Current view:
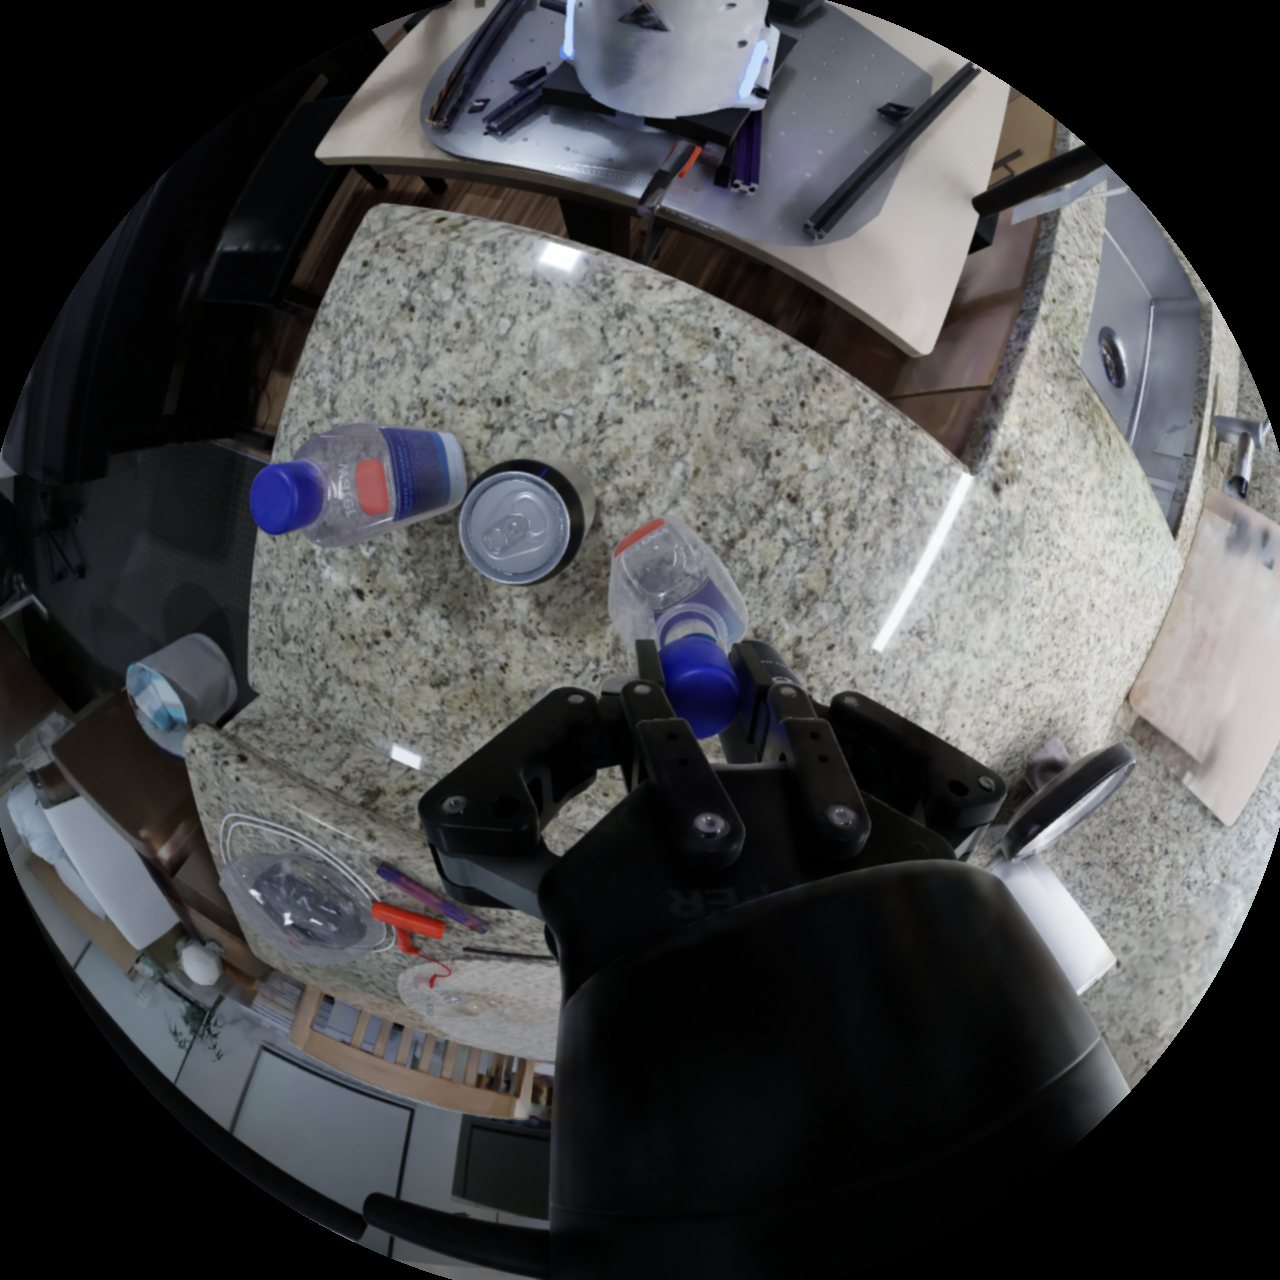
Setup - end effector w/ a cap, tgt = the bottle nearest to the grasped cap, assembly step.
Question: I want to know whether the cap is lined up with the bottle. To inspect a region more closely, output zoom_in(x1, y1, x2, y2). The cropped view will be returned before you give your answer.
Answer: zoom_in(640, 610, 780, 750)
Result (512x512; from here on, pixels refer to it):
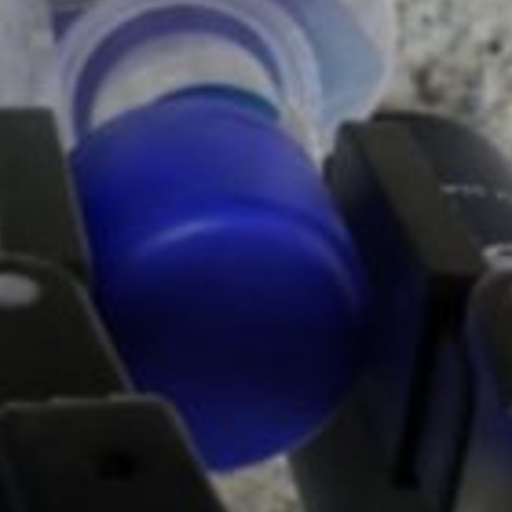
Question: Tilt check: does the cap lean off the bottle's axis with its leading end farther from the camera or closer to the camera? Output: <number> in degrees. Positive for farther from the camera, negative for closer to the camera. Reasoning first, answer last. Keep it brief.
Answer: If it were straight, the cap would be seen about 28° from end-on
It's seen about 30° from end-on
Its rear end leans 30 - 28 = 2° farther from the camera, so its leading end points closer to the camera
=> -2
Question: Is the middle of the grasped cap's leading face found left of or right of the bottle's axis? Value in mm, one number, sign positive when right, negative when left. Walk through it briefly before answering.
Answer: Leading end at (181, 232), bottle at (205, 179)
Gap along the axis ≈ 5.9 mm
Pushed straight on, it lands at (174, 207)
Its miss has a component of 38.7 px left
Scale that way ≈ 9.49 px/mm
Offset = 38.7 / 9.49 = 4.1 mm
=> -4.1
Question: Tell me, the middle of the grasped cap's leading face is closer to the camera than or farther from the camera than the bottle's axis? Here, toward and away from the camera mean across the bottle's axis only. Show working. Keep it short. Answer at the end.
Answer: Leading end at (181, 232), bottle at (205, 179)
Gap along the axis ≈ 5.9 mm
Pushed straight on, it lands at (174, 207)
Its miss has a component of 16.1 px farther from the camera
Scale that way ≈ 8.48 px/mm
Offset = 16.1 / 8.48 = 1.9 mm
=> Farther
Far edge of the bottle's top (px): (237, 279)
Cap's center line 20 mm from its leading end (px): (215, 335)
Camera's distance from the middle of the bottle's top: 17.7 cm
